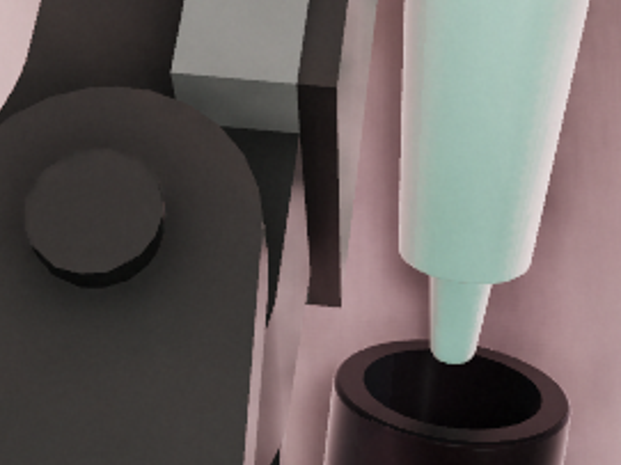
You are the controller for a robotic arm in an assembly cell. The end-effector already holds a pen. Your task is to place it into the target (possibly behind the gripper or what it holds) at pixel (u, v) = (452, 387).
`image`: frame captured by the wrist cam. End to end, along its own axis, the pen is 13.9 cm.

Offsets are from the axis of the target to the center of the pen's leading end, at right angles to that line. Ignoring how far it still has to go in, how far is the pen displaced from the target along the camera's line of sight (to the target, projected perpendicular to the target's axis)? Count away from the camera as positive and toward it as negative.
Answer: +3.0 mm
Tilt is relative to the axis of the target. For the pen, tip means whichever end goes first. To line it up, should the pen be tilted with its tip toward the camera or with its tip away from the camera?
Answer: Tilt it 5.0° with its tip toward the camera.
